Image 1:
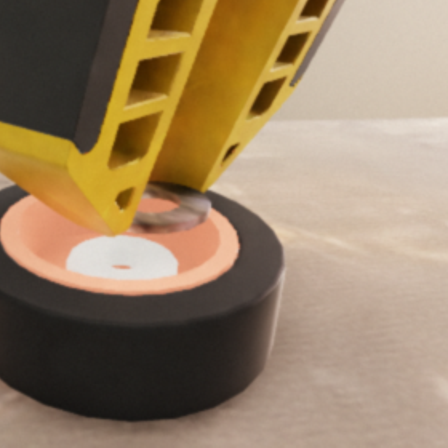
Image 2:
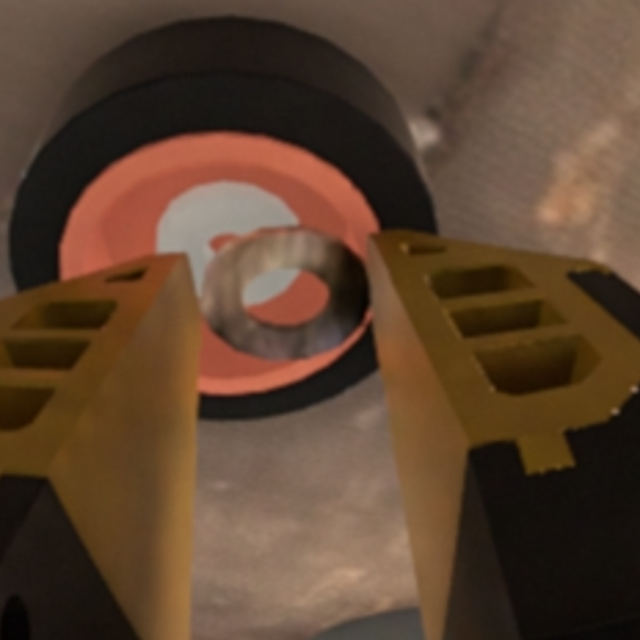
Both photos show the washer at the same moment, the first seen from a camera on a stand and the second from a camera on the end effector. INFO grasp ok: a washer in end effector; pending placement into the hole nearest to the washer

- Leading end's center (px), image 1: (151, 209)
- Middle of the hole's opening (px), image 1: (117, 225)
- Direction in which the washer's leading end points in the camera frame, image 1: [0.03, 0.93, 0.36]
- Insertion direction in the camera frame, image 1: [-0.02, 0.93, 0.37]
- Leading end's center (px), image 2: (285, 293)
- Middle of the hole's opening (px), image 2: (222, 283)
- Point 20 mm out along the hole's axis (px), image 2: (218, 381)
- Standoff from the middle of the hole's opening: 0.14 cm
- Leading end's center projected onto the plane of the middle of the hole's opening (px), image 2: (285, 287)
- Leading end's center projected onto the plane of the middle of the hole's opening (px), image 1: (151, 214)

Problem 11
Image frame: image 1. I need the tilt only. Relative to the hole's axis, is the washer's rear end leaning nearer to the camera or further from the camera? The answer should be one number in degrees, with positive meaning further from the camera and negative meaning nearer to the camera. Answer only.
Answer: 1

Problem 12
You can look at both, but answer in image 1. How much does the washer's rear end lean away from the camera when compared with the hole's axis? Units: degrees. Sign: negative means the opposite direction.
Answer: 1

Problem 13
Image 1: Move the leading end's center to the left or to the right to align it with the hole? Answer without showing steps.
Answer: Left

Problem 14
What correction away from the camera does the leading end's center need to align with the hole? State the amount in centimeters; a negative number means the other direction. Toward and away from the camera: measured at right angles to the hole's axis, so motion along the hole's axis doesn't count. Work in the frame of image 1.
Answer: -0.64

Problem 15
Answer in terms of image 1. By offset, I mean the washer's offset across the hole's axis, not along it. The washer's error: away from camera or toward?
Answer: Away from the camera.
